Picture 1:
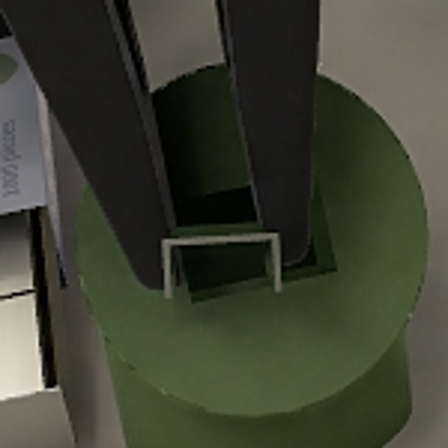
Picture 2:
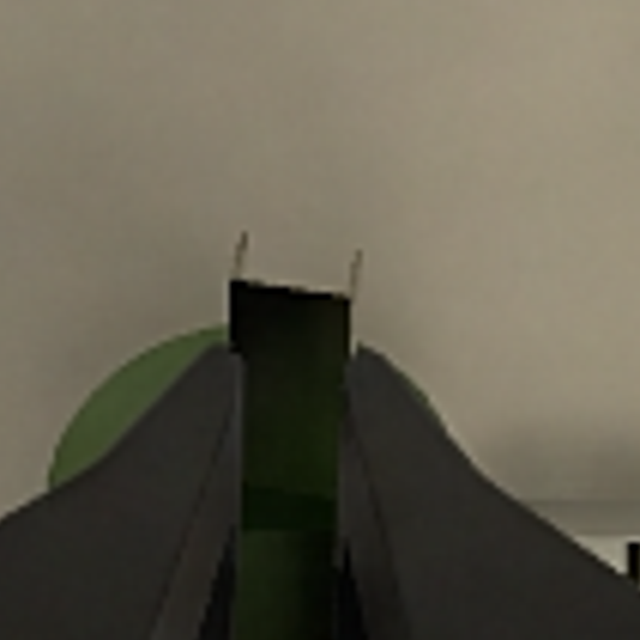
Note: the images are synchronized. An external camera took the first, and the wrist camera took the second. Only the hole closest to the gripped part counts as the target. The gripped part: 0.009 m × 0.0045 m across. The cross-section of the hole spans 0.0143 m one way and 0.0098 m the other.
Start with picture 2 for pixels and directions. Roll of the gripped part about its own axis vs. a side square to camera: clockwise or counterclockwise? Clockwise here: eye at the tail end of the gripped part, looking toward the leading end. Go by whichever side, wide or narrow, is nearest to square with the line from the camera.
Clockwise

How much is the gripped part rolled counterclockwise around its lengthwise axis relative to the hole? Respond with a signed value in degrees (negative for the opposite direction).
-9

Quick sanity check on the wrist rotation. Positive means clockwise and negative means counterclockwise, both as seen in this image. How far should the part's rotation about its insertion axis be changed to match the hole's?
-9°

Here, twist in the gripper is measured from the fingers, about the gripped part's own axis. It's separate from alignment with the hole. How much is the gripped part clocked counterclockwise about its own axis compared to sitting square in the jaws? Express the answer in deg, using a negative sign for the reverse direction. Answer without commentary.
-9

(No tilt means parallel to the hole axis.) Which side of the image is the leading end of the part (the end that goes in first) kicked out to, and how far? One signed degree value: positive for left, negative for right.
4°

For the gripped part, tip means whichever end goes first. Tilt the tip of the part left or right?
Right
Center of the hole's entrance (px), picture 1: [254, 237]
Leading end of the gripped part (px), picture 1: [222, 248]
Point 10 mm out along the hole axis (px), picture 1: [263, 239]
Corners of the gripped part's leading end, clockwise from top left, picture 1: [173, 227], [268, 221], [270, 269], [175, 274]
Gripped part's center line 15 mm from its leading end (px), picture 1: [222, 257]
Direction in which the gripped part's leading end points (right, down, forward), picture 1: [-0.03, 0.06, 1.00]
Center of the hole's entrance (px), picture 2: [251, 481]
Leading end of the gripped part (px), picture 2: [290, 468]
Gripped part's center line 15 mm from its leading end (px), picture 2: [294, 351]
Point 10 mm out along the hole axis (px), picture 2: [243, 407]
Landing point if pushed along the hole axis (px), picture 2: [291, 478]
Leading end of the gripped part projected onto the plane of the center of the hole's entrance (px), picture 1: [221, 247]

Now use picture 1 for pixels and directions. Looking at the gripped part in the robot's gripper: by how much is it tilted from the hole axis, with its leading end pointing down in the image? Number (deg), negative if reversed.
-1

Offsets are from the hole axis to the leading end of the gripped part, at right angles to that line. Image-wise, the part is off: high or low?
Low

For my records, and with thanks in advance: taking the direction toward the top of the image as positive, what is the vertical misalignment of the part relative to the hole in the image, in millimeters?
-1.0 mm
